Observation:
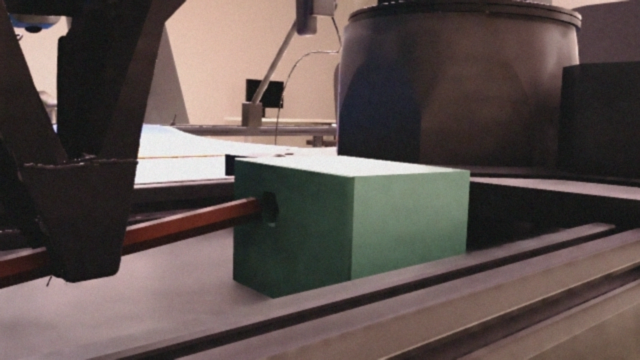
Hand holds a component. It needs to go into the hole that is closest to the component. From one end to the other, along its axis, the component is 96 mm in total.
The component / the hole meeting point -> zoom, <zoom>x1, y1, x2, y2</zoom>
<zoom>150, 110, 330, 290</zoom>
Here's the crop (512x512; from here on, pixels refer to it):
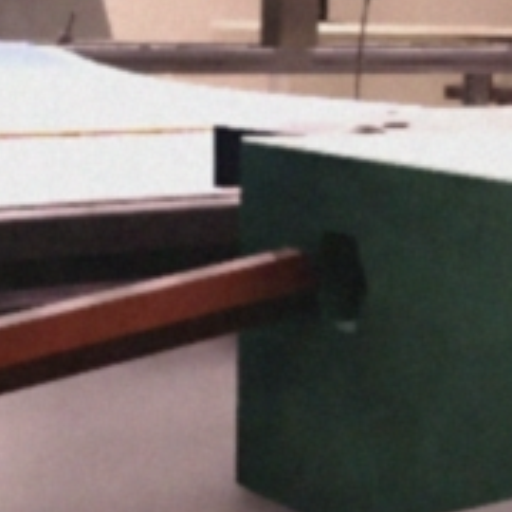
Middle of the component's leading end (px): [303, 278]
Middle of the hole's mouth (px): [338, 280]
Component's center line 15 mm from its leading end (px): [170, 312]
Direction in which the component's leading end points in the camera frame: [0.78, -0.18, 0.59]
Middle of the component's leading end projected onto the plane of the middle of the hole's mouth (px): [315, 277]
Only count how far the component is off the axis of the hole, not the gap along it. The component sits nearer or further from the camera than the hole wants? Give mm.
Further, 4.3 mm.
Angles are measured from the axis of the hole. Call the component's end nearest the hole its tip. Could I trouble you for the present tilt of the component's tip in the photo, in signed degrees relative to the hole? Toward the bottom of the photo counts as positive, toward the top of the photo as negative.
-8.3°
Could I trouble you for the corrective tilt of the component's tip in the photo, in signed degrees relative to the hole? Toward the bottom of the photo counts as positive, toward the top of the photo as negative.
+8.3°
